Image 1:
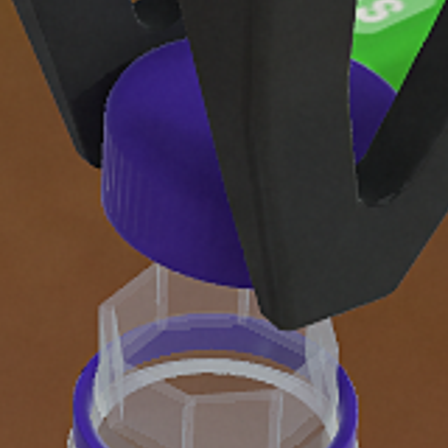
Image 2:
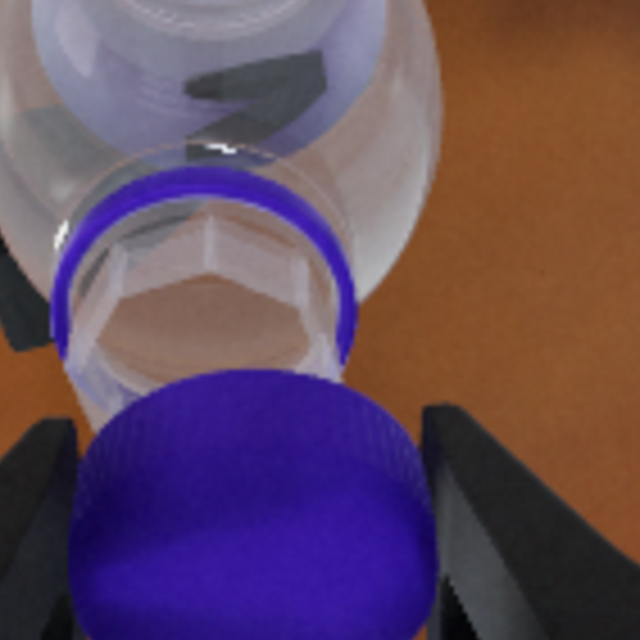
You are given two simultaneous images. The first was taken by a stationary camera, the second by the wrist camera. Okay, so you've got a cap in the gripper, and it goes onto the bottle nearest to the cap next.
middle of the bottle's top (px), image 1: [218, 326]
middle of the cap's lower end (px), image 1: [249, 204]
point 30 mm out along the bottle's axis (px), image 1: [231, 73]
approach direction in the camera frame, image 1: [-0.01, 0.73, 0.69]
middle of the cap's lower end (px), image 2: [250, 501]
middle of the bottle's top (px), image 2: [203, 378]
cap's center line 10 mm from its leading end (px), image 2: [253, 586]
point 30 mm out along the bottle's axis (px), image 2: [199, 610]
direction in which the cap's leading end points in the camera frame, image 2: [-0.02, -0.40, 0.92]
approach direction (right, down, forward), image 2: [-0.01, -0.33, 0.95]
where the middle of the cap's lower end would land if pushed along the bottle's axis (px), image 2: [248, 431]
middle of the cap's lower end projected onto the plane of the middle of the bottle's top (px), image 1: [244, 286]
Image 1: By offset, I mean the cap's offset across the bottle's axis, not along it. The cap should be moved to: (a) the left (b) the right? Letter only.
a
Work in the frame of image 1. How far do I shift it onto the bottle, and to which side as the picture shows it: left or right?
2 mm to the left
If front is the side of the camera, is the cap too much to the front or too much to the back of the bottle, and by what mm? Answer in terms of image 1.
Too much to the back, 7 mm.
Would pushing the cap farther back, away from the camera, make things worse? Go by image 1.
Yes
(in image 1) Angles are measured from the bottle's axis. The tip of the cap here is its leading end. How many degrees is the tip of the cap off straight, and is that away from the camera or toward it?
3°, toward the camera
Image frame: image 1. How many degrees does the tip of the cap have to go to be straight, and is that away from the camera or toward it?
3°, away from the camera
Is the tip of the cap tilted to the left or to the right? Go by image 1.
The tip is tilted to the left.
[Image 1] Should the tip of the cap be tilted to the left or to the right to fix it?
The tip should be tilted to the right.
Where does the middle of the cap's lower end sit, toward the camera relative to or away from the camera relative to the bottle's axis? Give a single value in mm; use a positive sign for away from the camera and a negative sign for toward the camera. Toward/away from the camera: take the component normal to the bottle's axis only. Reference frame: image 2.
6
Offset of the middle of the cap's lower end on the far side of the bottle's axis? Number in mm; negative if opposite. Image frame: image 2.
6
